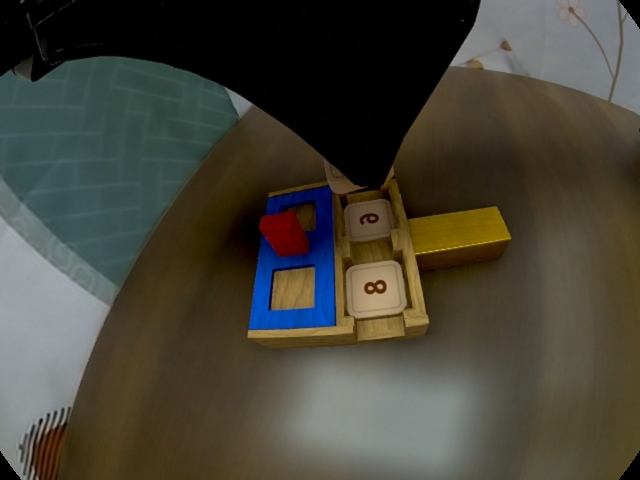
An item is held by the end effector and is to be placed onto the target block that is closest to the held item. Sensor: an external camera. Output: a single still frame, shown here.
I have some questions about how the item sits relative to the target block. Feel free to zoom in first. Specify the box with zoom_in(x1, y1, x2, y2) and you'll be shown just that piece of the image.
zoom_in(300, 140, 440, 280)
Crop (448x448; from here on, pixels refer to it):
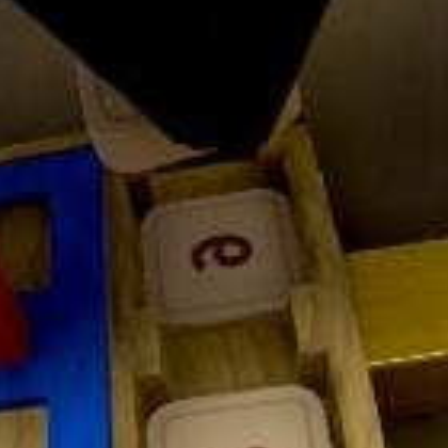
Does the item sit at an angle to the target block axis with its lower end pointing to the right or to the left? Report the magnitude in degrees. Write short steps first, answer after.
Lower end at [187, 88]
10 mm back along its center line: [170, 34]
If it were straight, that would be at [175, 32]
The difference has a component of 5.0 px to the left
At about 7.47 px/mm, that's 5.0 / 7.47 = 0.7 mm
Its back end leans asin(0.7 / 10) = 4° that way, so its lower end points to the right
Answer: right, 4°
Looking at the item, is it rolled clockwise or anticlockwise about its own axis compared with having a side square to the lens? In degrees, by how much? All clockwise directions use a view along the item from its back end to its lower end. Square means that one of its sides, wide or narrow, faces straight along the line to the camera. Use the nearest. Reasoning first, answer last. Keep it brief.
Across its lower end, its midline runs from [93, 116] to [282, 61]
Square to the camera, that would run from [93, 116] to [282, 62]
So it's rolled about 0°
Answer: 0°
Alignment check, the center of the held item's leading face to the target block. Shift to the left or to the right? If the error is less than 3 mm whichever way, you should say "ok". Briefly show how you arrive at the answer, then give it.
Lower end at [187, 88], target block at [220, 252]
Gap along the axis ≈ 37.5 mm
Pushed straight on, it lands at [220, 253]
Its miss has a component of 0.5 px to the left
Scale that way ≈ 5.72 px/mm
Offset = 0.5 / 5.72 = 0.1 mm
Answer: ok
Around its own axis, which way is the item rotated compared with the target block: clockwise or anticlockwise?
anticlockwise
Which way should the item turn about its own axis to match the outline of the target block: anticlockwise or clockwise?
clockwise
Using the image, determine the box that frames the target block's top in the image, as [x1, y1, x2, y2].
[136, 182, 314, 331]
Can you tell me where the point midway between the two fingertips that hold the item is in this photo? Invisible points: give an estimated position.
[140, 70]
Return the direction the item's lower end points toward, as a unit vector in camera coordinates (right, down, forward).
[0.32, 0.54, 0.78]
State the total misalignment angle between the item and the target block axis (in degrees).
4°
